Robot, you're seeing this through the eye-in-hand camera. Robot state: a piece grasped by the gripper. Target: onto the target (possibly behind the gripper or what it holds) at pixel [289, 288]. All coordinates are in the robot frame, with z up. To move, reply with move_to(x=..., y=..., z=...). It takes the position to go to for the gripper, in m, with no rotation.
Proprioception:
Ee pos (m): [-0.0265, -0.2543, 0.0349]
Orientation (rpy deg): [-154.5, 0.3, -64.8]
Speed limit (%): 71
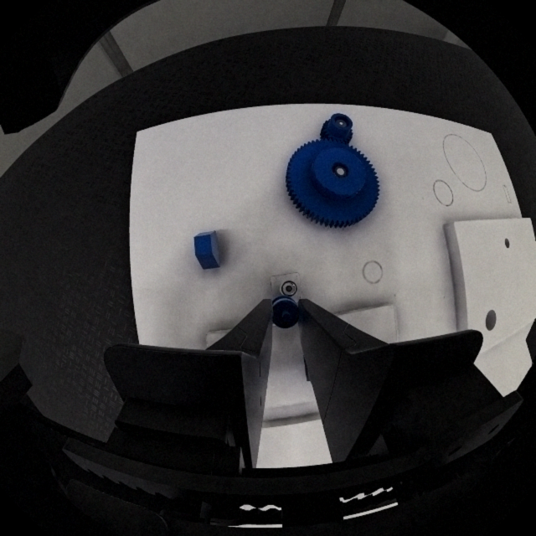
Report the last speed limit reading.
71%
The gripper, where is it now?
[-0.0265, -0.2543, 0.0349]
